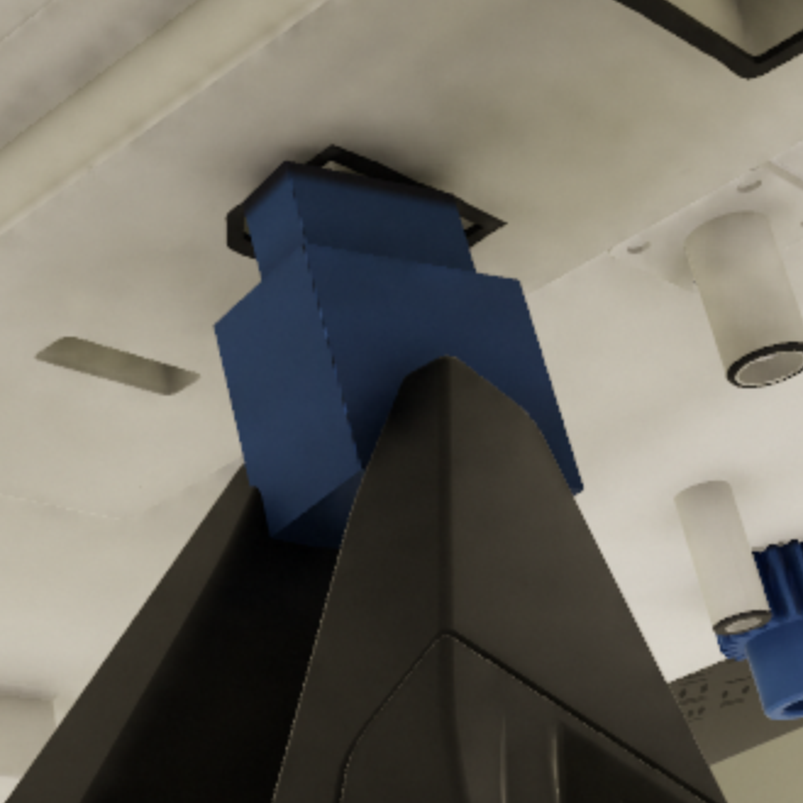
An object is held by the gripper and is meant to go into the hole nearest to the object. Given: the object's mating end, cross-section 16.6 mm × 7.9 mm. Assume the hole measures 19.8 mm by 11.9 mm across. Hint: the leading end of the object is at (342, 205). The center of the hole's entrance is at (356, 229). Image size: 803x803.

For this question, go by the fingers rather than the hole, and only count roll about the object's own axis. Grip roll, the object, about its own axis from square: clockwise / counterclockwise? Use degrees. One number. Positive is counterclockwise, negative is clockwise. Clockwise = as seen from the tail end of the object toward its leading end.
13
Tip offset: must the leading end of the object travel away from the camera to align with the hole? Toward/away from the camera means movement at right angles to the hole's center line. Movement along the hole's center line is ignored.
Yes
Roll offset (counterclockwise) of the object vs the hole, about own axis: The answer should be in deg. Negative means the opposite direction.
12
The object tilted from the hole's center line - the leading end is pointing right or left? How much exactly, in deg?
Left, 1°
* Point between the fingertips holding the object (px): (388, 423)
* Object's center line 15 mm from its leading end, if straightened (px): (383, 375)
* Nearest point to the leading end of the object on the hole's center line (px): (361, 250)
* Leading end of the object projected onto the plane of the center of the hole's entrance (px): (337, 183)
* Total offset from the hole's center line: 0.79 cm
